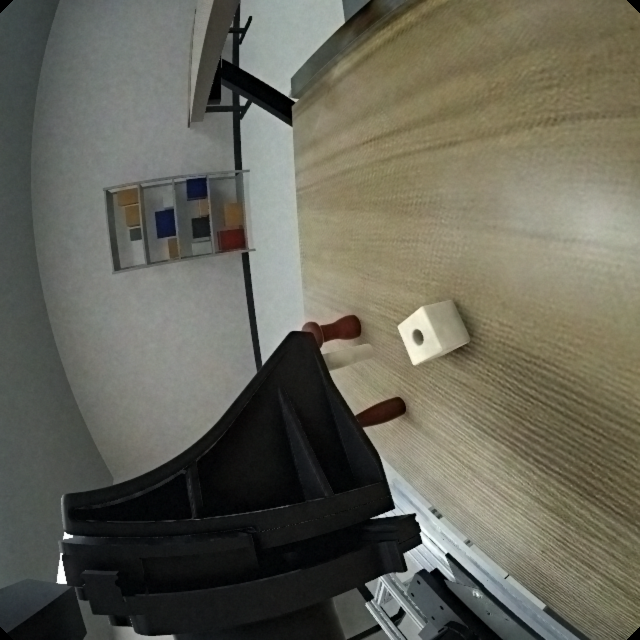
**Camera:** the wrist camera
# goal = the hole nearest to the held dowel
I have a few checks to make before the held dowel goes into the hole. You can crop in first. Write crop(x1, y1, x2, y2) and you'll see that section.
crop(290, 270, 440, 420)
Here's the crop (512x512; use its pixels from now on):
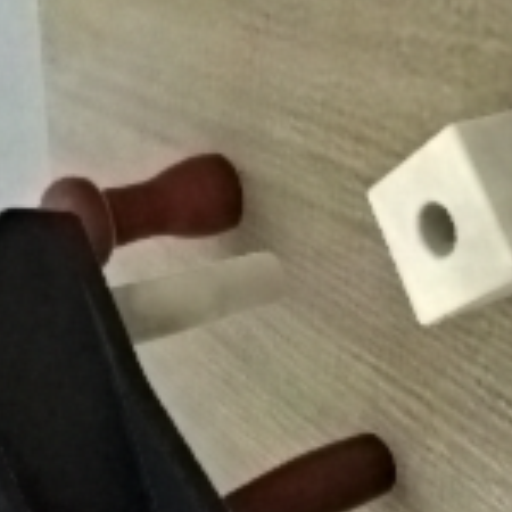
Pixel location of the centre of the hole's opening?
[434, 230]
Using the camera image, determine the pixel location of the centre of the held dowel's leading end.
[267, 278]
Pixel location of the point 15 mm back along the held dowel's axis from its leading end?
[199, 296]
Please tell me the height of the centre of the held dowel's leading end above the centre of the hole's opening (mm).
36.1
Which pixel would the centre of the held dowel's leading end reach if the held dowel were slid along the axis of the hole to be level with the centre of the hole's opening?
[434, 230]
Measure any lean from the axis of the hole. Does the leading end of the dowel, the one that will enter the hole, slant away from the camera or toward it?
away
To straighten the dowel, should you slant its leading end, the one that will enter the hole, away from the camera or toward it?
toward
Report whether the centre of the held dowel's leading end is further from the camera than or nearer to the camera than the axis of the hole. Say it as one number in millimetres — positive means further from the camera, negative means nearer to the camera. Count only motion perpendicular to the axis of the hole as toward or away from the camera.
0.1
